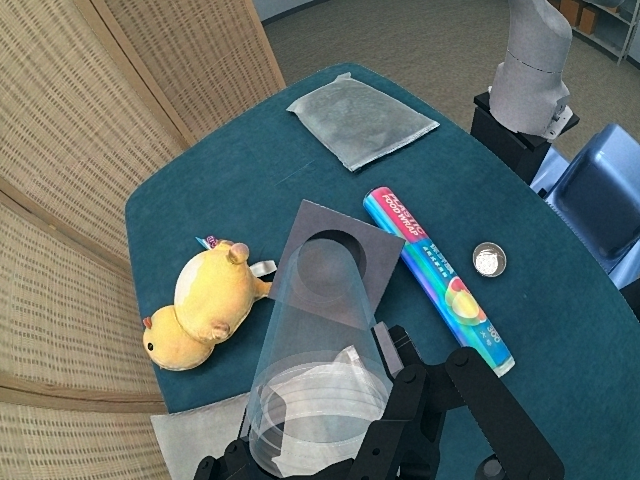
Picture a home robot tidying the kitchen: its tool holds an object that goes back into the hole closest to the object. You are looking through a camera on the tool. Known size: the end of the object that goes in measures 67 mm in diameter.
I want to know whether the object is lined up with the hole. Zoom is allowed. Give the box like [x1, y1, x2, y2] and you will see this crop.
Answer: [130, 120, 490, 480]
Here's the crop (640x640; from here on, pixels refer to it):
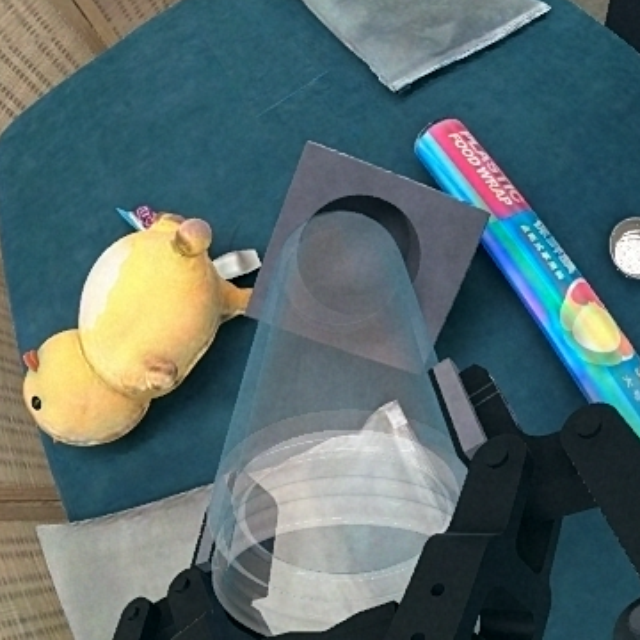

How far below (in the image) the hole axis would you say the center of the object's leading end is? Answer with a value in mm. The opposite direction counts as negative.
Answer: 3.5

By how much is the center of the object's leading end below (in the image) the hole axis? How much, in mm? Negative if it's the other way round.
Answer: 3.5

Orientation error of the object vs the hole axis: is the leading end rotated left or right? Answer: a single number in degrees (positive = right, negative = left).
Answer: 0.4

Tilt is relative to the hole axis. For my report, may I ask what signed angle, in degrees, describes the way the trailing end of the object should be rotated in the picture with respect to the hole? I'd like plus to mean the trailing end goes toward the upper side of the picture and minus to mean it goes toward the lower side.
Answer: +7.4°

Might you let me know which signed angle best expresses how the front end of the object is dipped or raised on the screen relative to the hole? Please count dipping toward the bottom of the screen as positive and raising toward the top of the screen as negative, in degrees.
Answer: -7.4°
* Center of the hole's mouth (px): (359, 256)
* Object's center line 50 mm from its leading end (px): (340, 312)
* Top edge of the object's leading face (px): (339, 209)
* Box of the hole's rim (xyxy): [297, 195, 420, 315]

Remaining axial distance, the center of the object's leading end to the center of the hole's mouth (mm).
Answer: Can't tell exactly from nearly end-on: about 12 to 42 mm. A look from the side would settle it.
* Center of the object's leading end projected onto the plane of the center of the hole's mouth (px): (339, 262)
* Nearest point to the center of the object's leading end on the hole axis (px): (360, 263)
